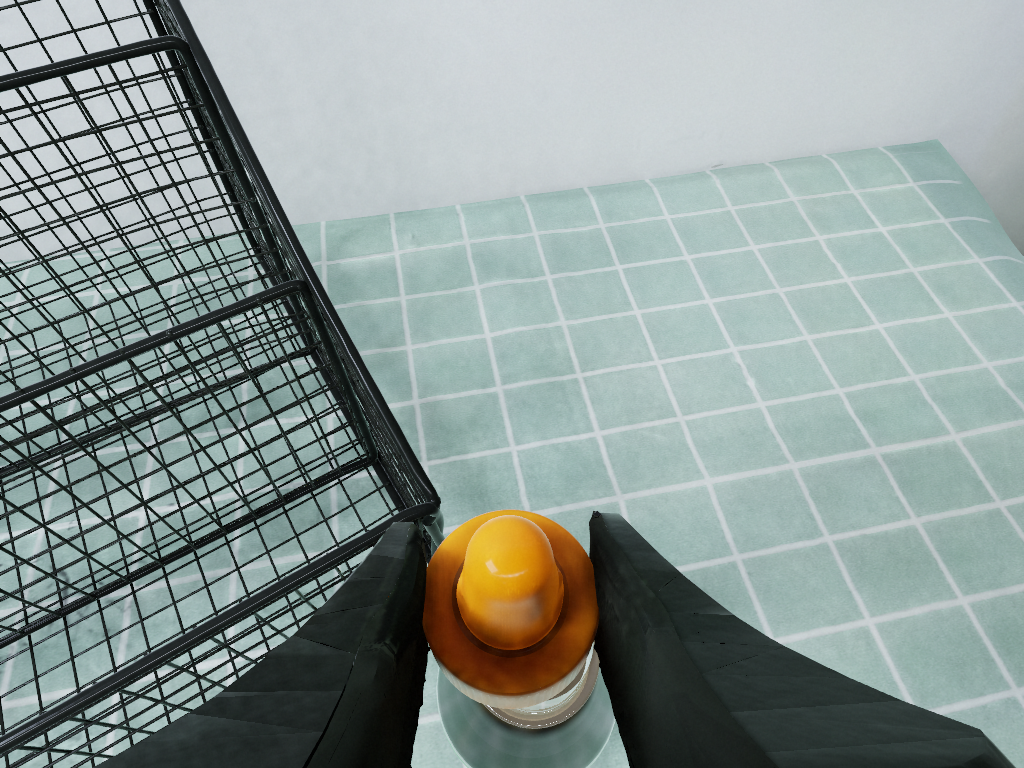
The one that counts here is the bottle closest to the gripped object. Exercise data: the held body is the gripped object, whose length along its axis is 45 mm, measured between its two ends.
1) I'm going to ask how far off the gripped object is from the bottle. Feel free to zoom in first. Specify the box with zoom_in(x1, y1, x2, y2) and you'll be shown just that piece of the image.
zoom_in(350, 428, 690, 768)
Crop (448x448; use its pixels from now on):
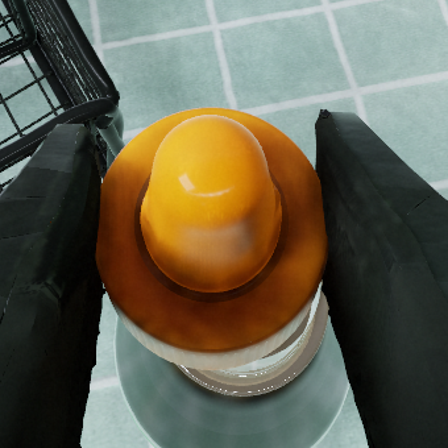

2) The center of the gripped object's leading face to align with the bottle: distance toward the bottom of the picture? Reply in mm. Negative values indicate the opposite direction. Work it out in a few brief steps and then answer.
Bottom at [212, 247], bottle at [241, 291]
Gap along the axis ≈ 34.2 mm
Pushed straight on, it lands at [211, 293]
Its miss has a component of 2.1 px toward the bottom of the picture
Scale that way ≈ 6.0 px/mm
Offset = 2.1 / 6.0 = 0.4 mm
So: -0.4

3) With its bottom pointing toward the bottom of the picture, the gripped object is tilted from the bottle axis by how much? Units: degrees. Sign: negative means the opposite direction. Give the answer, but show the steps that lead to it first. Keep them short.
Bottom at [212, 247]
30 mm back along its center line: [210, 195]
If it were straight, that would be at [212, 182]
The difference has a component of 13.4 px toward the bottom of the picture
At about 8.9 px/mm, that's 13.4 / 8.9 = 1.5 mm
Its top leans asin(1.5 / 30) = 3° that way, so its bottom points toward the top of the picture
So: -3
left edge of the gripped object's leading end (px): [102, 247]
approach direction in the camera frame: [0.00, 0.56, 0.83]
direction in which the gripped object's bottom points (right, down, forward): [0.00, 0.51, 0.86]
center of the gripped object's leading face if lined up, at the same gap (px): [249, 244]
